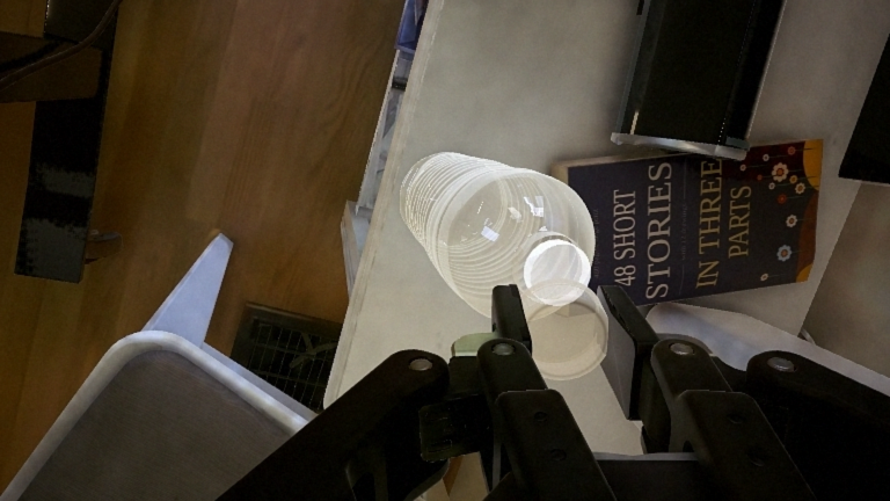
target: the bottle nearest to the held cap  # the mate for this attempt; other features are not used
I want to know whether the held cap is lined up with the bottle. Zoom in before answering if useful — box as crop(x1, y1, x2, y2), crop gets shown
crop(440, 220, 670, 450)
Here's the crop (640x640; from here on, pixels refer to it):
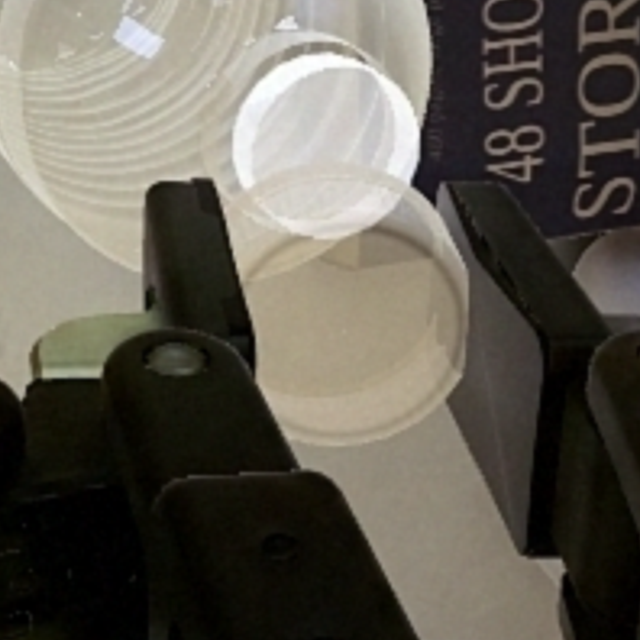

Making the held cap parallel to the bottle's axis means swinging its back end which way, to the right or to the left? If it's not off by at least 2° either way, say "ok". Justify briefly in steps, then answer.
Leading end at [324, 282]
10 mm back along its center line: [342, 326]
If it were straight, that would be at [363, 318]
The difference has a component of 20.0 px to the left
At about 9.42 px/mm, that's 20.0 / 9.42 = 2.1 mm
Its back end leans asin(2.1 / 10) = 12° that way, so its leading end points to the right
So: right

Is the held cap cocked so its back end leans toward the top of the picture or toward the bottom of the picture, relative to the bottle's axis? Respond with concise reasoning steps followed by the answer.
Leading end at [324, 282]
10 mm back along its center line: [342, 326]
If it were straight, that would be at [363, 318]
The difference has a component of 8.0 px toward the bottom of the picture
At about 9.4 px/mm, that's 8.0 / 9.4 = 0.9 mm
Its back end leans asin(0.9 / 10) = 5° that way, so its leading end points toward the top of the picture
So: down

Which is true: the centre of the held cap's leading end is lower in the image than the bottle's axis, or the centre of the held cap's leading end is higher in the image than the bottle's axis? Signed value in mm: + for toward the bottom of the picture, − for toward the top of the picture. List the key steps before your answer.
Leading end at [324, 282], bottle at [336, 153]
Gap along the axis ≈ 23.0 mm
Pushed straight on, it lands at [248, 215]
Its miss has a component of 56.8 px toward the bottom of the picture
Scale that way ≈ 7.97 px/mm
Offset = 56.8 / 7.97 = 7.1 mm
So: 7.1

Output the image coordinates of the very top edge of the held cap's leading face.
[332, 160]

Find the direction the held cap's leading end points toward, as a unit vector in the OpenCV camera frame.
[0.01, -0.32, 0.95]

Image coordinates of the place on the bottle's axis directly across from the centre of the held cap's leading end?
[423, 212]
